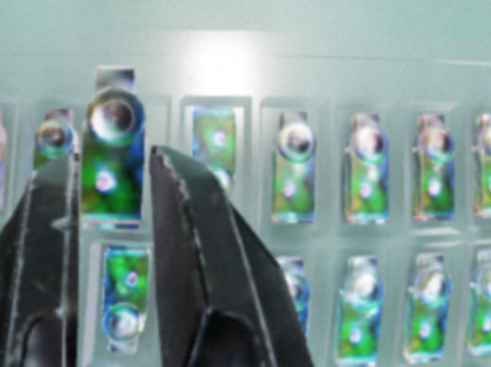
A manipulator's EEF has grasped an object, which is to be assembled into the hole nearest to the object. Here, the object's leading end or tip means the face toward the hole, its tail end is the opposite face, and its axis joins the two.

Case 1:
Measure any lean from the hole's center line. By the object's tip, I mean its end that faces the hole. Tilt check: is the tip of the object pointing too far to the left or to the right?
left
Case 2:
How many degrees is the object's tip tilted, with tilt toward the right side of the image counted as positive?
-11°
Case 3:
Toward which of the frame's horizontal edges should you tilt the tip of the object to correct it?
Toward the bottom edge
